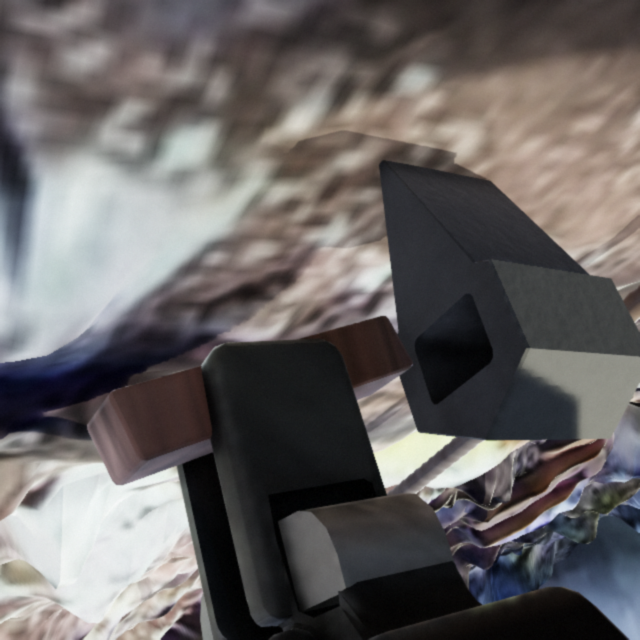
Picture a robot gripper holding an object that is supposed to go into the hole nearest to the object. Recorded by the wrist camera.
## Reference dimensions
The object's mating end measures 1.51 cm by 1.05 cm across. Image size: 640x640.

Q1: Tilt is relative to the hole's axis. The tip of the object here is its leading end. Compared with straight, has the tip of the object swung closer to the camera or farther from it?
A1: farther

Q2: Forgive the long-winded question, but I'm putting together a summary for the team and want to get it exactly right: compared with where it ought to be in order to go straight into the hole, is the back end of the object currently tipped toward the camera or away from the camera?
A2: Toward

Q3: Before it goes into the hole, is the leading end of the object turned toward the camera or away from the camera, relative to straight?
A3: away

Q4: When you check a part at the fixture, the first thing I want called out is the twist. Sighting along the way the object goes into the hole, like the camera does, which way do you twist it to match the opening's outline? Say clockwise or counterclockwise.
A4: counterclockwise

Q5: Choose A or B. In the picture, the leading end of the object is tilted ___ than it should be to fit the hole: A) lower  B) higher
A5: B

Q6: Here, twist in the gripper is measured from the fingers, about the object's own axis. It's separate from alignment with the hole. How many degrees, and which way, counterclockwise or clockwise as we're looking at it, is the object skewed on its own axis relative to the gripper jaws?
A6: 5.1 degrees clockwise

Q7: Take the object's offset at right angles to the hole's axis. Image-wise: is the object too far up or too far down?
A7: Too far down

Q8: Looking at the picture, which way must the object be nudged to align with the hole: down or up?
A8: Up

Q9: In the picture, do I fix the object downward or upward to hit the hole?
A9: Fix it upward in the picture.
